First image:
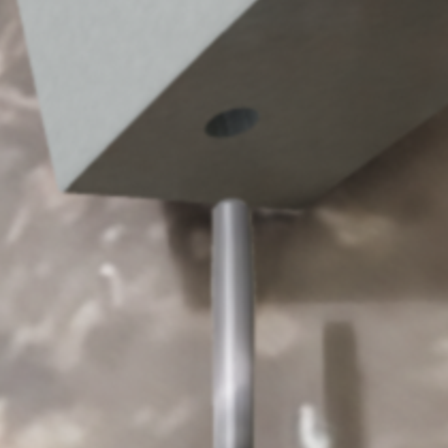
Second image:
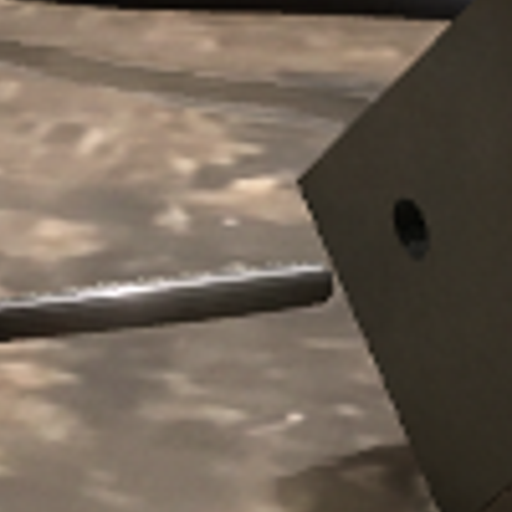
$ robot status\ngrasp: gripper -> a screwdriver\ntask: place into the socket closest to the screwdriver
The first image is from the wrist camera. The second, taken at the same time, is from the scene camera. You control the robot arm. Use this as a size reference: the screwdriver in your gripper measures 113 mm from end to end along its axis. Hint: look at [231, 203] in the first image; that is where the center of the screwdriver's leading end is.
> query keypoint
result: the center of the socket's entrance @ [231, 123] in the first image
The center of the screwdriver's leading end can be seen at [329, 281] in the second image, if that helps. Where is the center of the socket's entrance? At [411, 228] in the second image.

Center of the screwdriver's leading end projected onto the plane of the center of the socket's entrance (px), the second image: [397, 260]
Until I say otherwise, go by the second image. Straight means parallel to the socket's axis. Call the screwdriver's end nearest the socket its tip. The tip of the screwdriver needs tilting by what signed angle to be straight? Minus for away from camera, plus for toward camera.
-10°
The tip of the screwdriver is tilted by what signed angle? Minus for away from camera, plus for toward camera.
+10°
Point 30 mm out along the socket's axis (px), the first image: [305, 366]
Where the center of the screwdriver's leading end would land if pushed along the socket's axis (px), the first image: [215, 147]
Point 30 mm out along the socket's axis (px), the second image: [142, 310]
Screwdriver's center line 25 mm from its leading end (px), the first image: [235, 413]
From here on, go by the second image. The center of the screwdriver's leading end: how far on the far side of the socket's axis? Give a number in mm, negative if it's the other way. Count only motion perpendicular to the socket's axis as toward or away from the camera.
4.8
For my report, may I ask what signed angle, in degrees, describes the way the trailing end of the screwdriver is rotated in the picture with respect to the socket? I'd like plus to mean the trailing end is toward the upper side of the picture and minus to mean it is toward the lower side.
+10°
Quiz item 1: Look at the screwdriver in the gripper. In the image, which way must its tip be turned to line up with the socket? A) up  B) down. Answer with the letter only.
A
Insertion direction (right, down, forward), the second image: [0.80, -0.26, 0.54]
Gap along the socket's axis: 7.7 mm
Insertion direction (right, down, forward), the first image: [-0.27, -0.94, 0.23]
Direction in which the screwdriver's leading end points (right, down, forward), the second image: [0.91, -0.12, 0.39]
